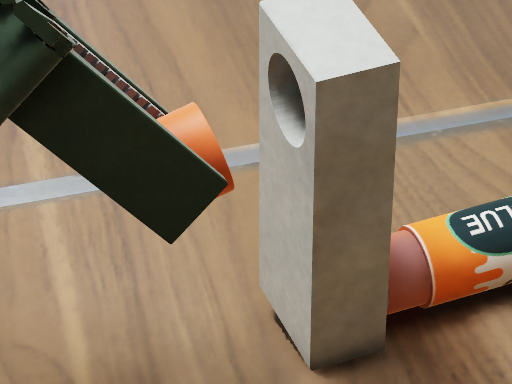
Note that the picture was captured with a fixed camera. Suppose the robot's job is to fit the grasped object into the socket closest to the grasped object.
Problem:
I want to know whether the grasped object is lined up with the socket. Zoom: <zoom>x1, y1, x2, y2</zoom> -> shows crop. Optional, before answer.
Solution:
<zoom>120, 0, 340, 220</zoom>
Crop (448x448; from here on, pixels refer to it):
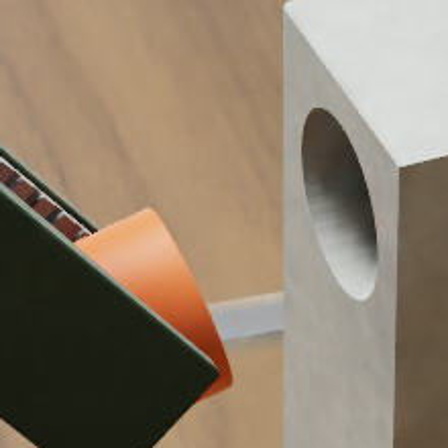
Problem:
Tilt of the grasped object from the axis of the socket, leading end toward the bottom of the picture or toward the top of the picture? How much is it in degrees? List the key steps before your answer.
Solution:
Leading end at [190, 297]
10 mm back along its center line: [125, 327]
If it were straight, that would be at [123, 314]
The difference has a component of 13.8 px toward the bottom of the picture
At about 7.23 px/mm, that's 13.8 / 7.23 = 1.9 mm
Its rear end leans asin(1.9 / 10) = 11° that way, so its leading end points toward the top of the picture
=> 11 deg up
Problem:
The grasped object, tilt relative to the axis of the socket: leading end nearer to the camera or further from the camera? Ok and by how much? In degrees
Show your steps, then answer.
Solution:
If it were straight, the grasped object would be seen about 74° from end-on
It's seen about 84° from end-on
Its rear end leans 84 - 74 = 10° further from the camera, so its leading end points nearer to the camera
=> 10 deg nearer
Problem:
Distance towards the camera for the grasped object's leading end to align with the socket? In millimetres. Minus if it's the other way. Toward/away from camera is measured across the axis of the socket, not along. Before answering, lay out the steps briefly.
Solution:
Leading end at [190, 297], socket at [339, 203]
Gap along the axis ≈ 26.1 mm
Pushed straight in, it lands at [364, 253]
Its miss has a component of 12.4 px nearer to the camera
Scale that way ≈ 2.23 px/mm
Offset = 12.4 / 2.23 = 5.6 mm
=> -5.6
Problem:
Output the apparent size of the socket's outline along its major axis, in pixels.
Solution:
198
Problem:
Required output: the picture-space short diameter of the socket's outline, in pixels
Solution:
62
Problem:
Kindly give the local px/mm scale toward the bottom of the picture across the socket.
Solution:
7.1
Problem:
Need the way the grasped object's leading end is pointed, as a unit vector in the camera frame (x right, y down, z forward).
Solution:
[0.90, -0.42, 0.12]
